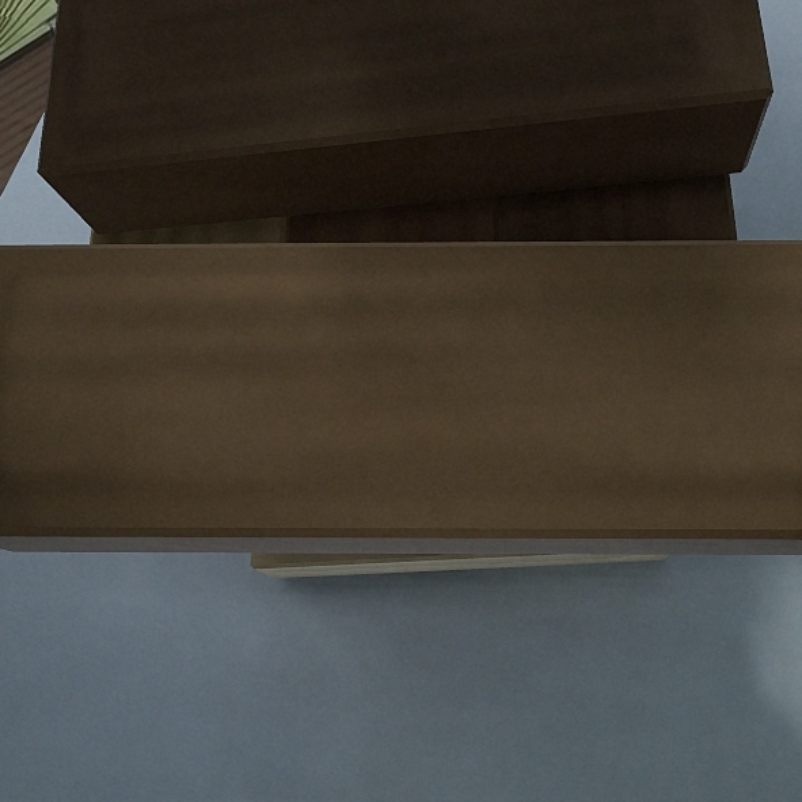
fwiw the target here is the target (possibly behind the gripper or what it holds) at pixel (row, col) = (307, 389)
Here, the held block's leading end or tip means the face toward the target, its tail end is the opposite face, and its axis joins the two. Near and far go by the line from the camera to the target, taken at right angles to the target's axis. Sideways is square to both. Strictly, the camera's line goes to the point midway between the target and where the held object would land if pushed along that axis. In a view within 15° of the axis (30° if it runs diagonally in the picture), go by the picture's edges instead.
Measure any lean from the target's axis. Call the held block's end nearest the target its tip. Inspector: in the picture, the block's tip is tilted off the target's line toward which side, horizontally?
Left
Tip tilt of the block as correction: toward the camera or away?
As correction, the tip should be tilted 6° toward the camera.
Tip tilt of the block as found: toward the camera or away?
As found, the tip is tilted 6° away from the camera.
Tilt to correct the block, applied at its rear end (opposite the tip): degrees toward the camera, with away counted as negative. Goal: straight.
-6°
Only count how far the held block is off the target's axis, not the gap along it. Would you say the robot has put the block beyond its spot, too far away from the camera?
No
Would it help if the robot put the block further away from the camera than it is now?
Yes
